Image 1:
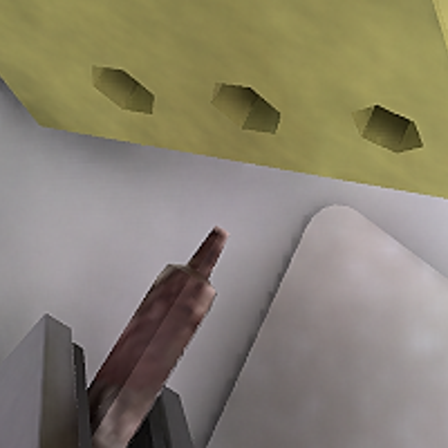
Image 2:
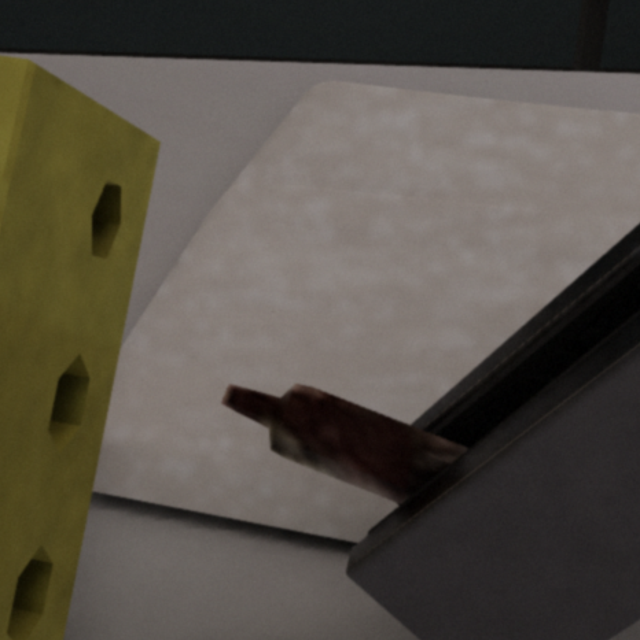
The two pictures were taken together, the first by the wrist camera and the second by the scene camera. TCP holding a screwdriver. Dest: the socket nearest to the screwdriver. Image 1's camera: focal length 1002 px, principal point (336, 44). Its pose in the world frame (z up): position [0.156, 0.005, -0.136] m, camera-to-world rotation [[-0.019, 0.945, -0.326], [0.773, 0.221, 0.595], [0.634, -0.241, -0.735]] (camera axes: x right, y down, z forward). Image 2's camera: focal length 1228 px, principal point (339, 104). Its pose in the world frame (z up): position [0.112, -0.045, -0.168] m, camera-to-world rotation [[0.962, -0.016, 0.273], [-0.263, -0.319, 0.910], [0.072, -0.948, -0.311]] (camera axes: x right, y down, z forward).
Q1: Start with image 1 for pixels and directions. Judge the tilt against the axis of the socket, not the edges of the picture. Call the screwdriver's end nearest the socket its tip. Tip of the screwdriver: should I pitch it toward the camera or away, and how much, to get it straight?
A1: Away, 14°

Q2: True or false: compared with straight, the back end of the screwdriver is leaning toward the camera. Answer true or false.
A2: false

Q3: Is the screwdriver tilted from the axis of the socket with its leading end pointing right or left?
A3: right

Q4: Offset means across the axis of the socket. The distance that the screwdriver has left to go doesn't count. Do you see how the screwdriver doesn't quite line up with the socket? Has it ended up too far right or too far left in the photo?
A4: It's ended up too far right.

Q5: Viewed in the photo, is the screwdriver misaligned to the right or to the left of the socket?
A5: Right
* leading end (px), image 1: (222, 230)
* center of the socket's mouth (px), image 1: (245, 108)
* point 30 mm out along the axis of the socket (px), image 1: (138, 306)
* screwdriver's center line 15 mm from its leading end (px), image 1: (156, 338)
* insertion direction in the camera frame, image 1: [0.37, -0.74, 0.56]
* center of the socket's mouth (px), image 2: (69, 403)
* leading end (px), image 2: (225, 393)
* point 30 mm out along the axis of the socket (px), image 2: (329, 451)
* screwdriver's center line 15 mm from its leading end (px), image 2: (349, 442)
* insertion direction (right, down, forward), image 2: [-0.98, -0.13, 0.17]
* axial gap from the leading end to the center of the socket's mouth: 16.8 mm
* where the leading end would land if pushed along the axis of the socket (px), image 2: (85, 368)
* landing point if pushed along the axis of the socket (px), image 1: (276, 125)

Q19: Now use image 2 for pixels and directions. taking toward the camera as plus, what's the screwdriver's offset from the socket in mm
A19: -2.5 mm

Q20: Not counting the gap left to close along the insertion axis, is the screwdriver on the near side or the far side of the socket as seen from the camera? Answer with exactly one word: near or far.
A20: far

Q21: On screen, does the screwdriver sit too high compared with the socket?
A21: Yes

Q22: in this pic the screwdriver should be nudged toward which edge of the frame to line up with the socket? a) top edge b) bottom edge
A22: b
